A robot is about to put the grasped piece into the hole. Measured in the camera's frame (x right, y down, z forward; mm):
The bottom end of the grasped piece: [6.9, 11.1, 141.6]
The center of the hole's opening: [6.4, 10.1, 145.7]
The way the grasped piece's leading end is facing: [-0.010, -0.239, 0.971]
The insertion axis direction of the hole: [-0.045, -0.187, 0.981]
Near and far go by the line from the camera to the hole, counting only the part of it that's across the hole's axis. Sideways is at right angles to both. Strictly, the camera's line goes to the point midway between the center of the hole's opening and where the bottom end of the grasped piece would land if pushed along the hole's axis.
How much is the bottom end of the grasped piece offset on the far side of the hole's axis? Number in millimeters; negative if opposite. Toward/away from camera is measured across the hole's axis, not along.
0.2

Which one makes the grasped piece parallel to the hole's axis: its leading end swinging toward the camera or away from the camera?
away

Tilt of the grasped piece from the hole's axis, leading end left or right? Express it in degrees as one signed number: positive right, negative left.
3
